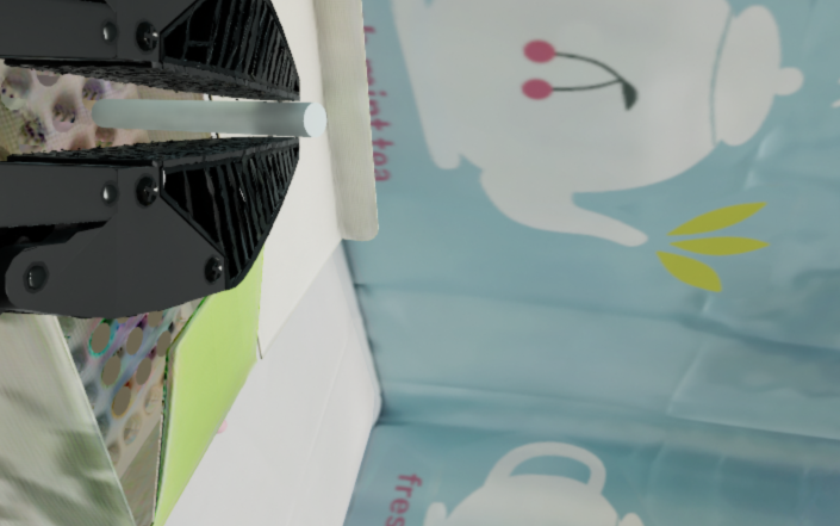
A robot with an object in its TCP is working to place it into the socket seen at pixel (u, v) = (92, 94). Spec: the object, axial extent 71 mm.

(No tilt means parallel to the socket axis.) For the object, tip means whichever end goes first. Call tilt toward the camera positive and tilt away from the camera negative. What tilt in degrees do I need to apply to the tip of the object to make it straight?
+18°
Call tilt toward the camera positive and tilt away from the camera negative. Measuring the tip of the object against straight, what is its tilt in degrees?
-18°
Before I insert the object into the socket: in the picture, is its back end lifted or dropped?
Lifted
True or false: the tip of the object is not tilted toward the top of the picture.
True
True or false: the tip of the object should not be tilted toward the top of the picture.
False
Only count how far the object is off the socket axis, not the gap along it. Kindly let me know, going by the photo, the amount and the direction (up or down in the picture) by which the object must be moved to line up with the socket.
Up, 5 mm
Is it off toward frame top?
No
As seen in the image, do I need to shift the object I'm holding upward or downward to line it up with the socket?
upward
